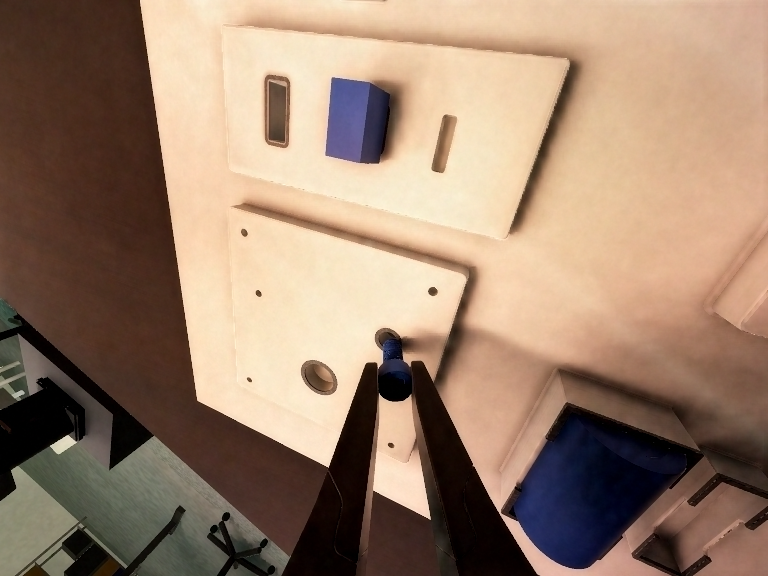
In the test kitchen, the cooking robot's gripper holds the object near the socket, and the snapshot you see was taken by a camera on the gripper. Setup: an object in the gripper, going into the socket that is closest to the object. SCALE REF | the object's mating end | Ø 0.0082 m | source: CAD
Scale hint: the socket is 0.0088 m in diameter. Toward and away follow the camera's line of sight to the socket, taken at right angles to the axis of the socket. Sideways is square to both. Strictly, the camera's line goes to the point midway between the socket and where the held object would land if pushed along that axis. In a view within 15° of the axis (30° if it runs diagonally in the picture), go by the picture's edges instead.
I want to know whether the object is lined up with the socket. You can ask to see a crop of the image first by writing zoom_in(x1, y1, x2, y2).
zoom_in(320, 300, 420, 400)
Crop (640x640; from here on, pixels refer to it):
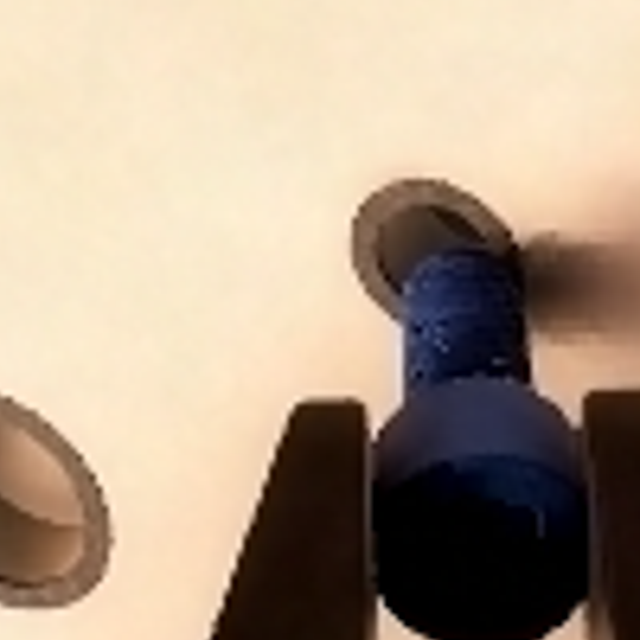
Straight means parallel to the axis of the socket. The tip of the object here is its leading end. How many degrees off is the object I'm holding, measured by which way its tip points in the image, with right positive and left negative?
-17°
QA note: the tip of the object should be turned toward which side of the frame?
Right
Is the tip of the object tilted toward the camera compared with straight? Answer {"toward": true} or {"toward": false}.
{"toward": false}
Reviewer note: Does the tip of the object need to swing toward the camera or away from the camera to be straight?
The tip needs to swing 14° toward the camera.
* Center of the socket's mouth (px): (434, 261)
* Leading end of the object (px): (461, 300)
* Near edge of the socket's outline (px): (462, 216)
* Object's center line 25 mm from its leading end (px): (483, 527)
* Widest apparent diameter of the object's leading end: 121 px
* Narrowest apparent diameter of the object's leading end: 107 px
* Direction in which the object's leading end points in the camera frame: [-0.02, -0.31, 0.95]
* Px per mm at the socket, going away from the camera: 11.7
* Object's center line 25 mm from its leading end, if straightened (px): (316, 537)
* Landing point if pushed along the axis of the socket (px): (471, 284)
